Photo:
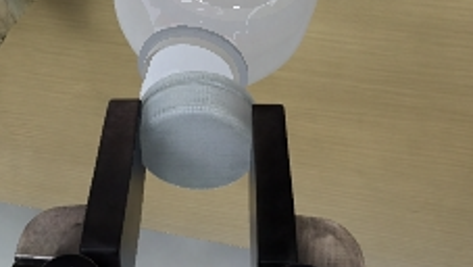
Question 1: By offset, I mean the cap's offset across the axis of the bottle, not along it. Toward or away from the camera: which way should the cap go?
Away from the camera
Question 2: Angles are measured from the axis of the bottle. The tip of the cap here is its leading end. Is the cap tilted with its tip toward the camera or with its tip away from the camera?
It's tilted 2° with its tip away from the camera.
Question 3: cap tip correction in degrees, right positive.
7
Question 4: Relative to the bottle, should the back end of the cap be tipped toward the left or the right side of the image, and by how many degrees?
Toward the left side, 7 degrees
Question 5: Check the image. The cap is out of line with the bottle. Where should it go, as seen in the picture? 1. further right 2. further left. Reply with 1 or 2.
2
